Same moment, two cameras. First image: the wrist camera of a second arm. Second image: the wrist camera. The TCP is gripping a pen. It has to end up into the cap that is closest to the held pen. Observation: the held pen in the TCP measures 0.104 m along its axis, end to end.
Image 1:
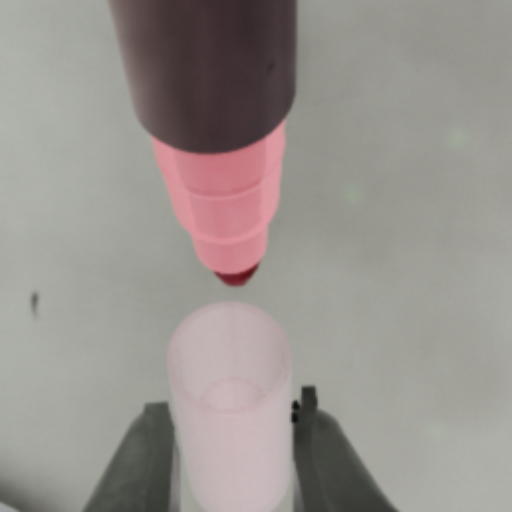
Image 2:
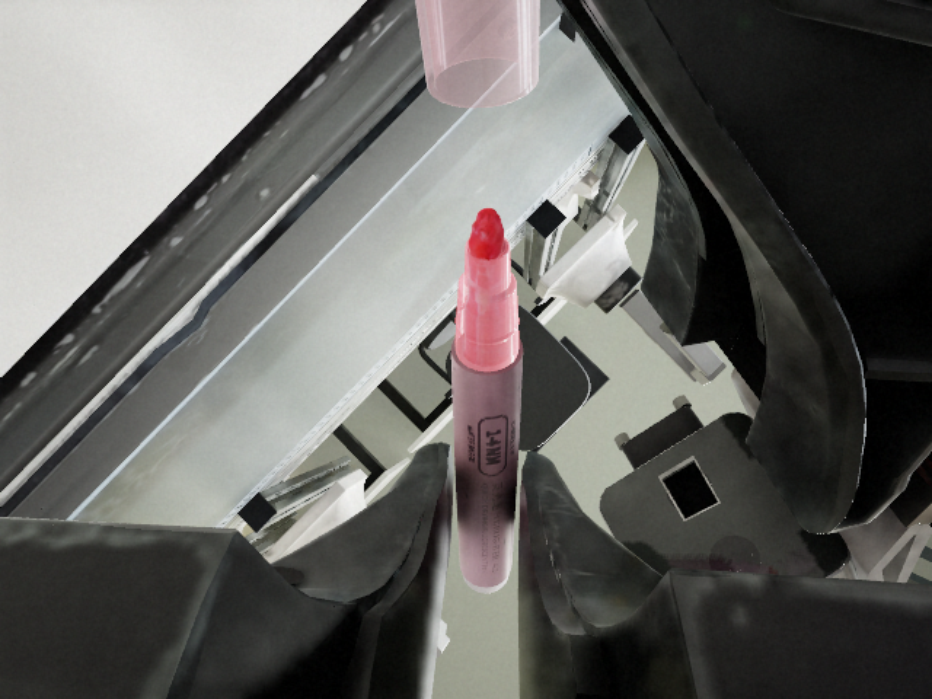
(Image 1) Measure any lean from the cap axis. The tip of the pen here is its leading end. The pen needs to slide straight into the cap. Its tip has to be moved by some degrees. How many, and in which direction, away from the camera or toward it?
3 degrees, away from the camera.
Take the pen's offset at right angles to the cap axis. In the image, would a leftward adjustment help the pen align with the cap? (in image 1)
Yes
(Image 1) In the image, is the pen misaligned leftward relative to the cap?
No
